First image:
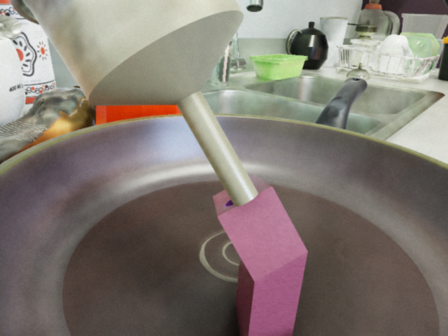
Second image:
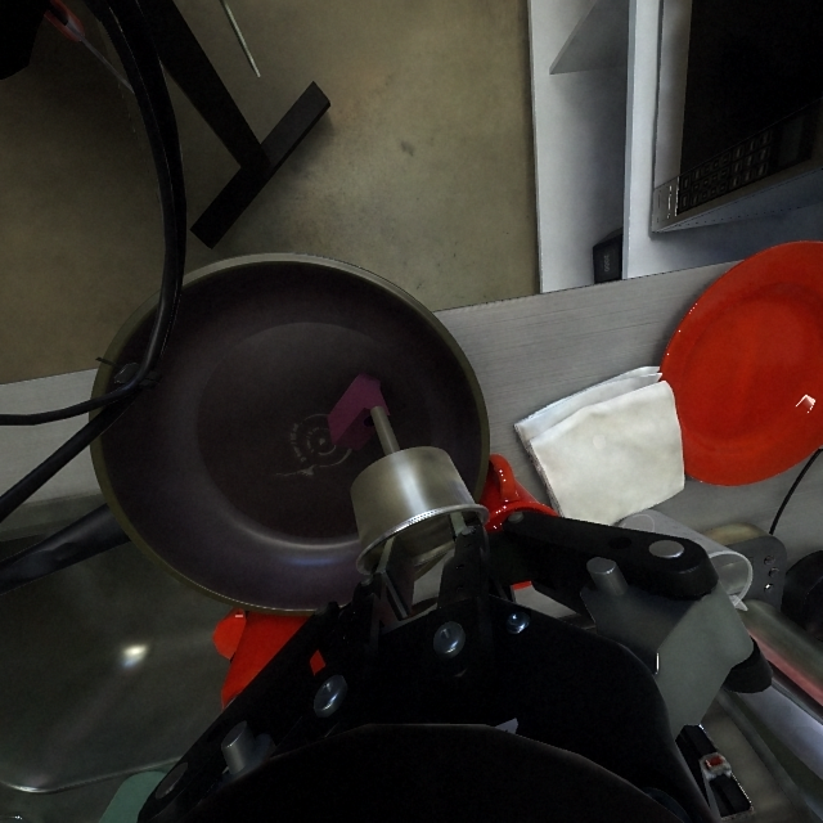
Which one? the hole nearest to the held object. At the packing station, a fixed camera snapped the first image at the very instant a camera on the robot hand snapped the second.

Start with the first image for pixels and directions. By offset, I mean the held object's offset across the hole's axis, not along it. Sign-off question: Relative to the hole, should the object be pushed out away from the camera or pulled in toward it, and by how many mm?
Out away from the camera, 11 mm
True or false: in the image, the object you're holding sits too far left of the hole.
False
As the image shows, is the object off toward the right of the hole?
Yes
